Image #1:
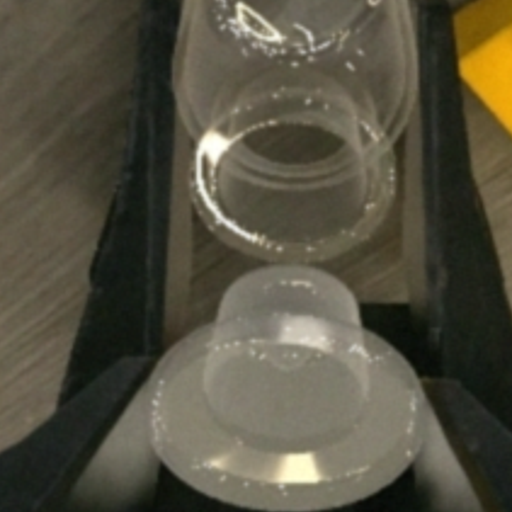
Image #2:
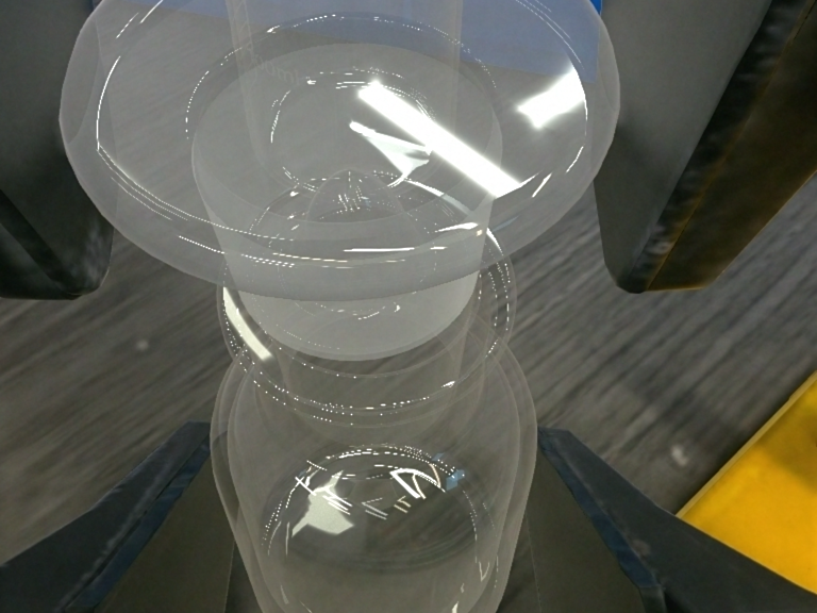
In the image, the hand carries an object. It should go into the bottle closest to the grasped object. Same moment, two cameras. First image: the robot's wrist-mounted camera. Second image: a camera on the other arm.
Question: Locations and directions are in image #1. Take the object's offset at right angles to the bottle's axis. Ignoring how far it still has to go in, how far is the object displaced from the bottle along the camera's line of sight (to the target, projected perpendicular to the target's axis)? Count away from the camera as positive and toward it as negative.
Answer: +11.3 mm
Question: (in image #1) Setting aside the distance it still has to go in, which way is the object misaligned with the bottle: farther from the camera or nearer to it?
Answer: Farther
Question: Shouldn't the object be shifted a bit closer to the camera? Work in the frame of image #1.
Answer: Yes
